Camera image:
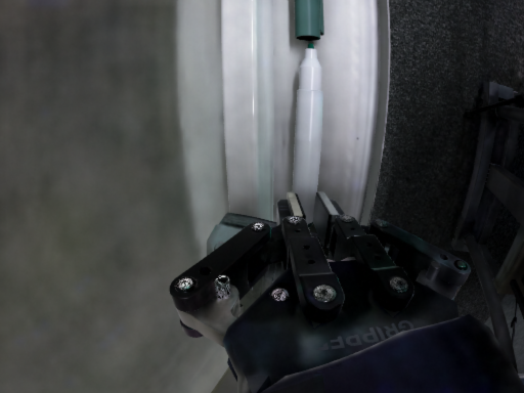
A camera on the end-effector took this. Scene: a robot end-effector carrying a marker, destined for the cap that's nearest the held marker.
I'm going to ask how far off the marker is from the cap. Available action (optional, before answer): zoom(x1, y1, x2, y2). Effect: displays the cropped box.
zoom(250, 0, 360, 110)
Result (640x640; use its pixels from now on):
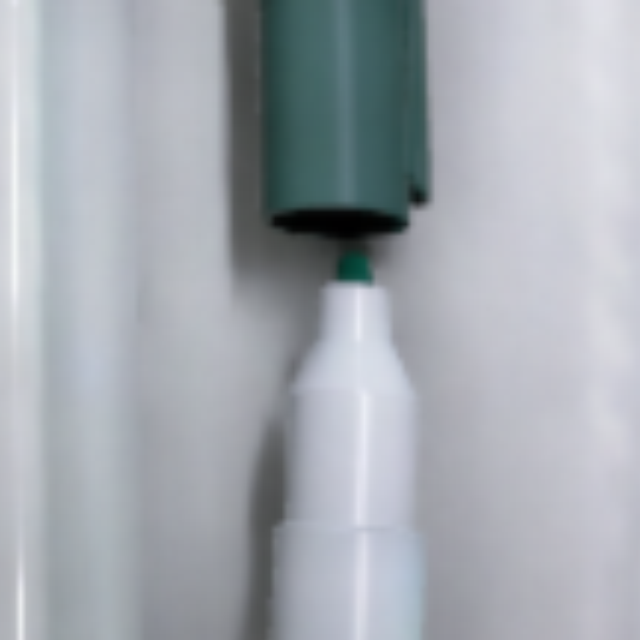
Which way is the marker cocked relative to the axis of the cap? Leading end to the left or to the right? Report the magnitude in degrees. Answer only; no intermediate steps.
right, 1°
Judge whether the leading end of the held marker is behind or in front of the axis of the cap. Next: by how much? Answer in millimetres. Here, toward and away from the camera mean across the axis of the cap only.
Can't tell exactly from this view: probably between 7 mm in front and 6 mm behind. I'd look again from closer, or from another side.
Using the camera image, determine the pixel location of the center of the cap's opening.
(335, 222)
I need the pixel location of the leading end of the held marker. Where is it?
(354, 253)
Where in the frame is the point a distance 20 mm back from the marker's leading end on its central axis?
(352, 436)
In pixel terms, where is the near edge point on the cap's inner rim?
(334, 207)
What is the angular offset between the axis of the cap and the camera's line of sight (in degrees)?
77°
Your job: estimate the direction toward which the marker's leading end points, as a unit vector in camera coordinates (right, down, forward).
[0.00, -0.91, -0.41]
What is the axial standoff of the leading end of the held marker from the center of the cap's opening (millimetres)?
4 mm
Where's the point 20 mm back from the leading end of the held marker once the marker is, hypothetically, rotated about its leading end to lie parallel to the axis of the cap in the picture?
(354, 436)
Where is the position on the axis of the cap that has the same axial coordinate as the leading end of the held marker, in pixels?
(336, 254)
